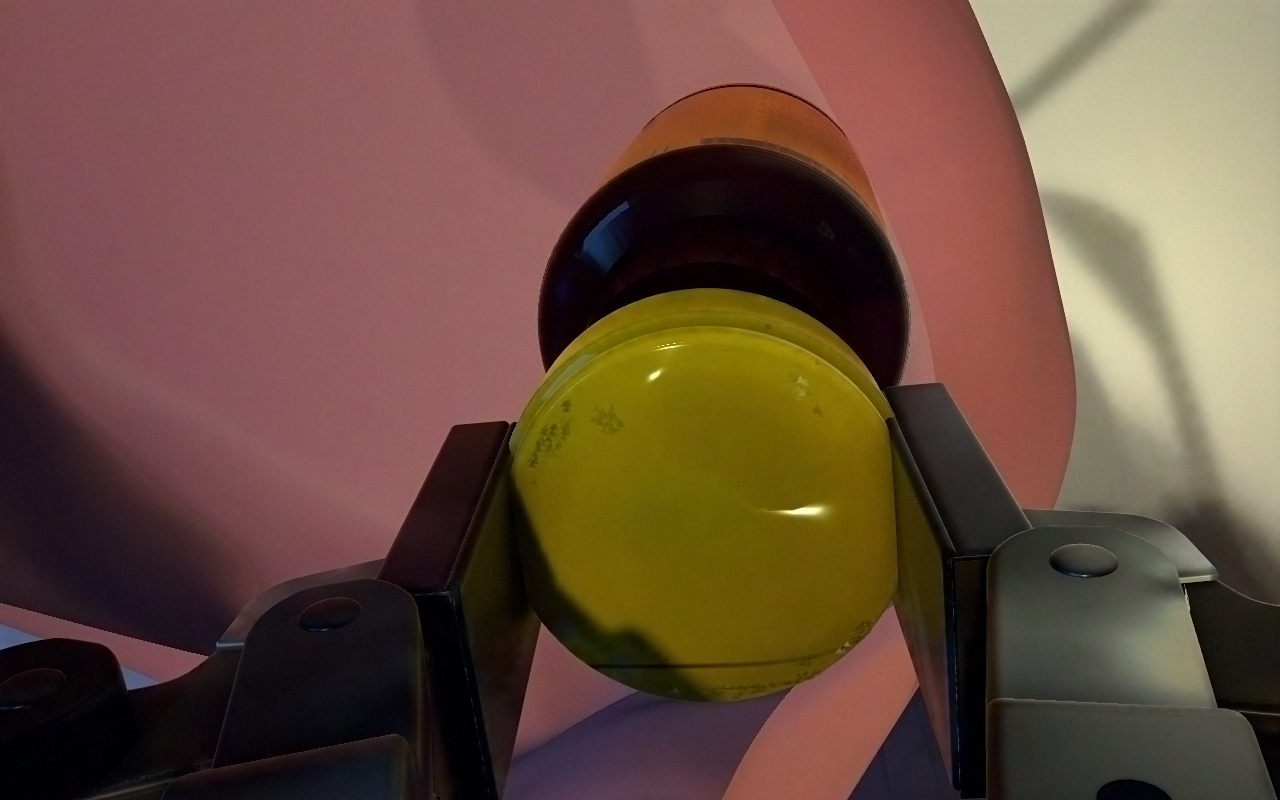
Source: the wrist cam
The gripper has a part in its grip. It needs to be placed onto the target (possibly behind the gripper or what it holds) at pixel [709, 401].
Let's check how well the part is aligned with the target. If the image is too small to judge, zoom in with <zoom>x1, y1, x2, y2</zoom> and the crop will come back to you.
<zoom>480, 160, 1050, 730</zoom>
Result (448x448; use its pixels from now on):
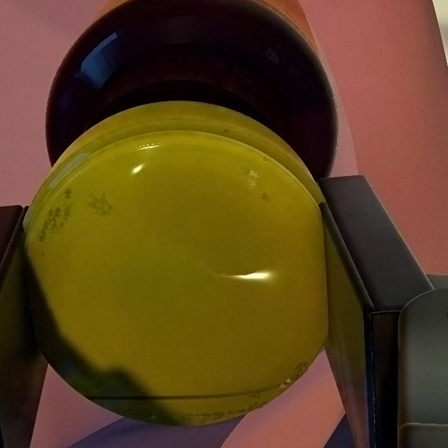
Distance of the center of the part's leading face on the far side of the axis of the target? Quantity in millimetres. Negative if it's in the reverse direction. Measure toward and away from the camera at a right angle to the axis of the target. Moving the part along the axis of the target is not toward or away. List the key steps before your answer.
Leading end at (178, 244), target at (180, 189)
Gap along the axis ≈ 7.6 mm
Pushed straight on, it lands at (181, 223)
Its miss has a component of 33.1 px further from the camera
Scale that way ≈ 6.54 px/mm
Offset = 33.1 / 6.54 = 5.1 mm
Answer: 5.1
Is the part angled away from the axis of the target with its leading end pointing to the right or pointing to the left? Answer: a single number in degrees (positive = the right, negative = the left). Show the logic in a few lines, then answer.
Leading end at (178, 244)
10 mm back along its center line: (178, 275)
If it were straight, that would be at (173, 276)
The difference has a component of 4.0 px to the right
At about 7.98 px/mm, that's 4.0 / 7.98 = 0.5 mm
Its back end leans asin(0.5 / 10) = 3° that way, so its leading end points to the left
Answer: -3
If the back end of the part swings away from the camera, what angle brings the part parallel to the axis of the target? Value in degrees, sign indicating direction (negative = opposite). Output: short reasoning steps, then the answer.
If it were straight, the part would be seen about 24° from end-on
It's seen about 23° from end-on
Its back end leans 24 - 23 = 1° nearer to the camera, so its leading end points further from the camera
Answer: 1
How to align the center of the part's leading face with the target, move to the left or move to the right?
left
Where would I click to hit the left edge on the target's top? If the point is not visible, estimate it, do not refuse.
(69, 172)
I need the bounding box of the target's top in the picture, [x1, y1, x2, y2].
[70, 80, 293, 290]
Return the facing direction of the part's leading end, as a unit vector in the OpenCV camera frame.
[0.06, -0.33, 0.94]
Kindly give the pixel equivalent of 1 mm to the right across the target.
7.1
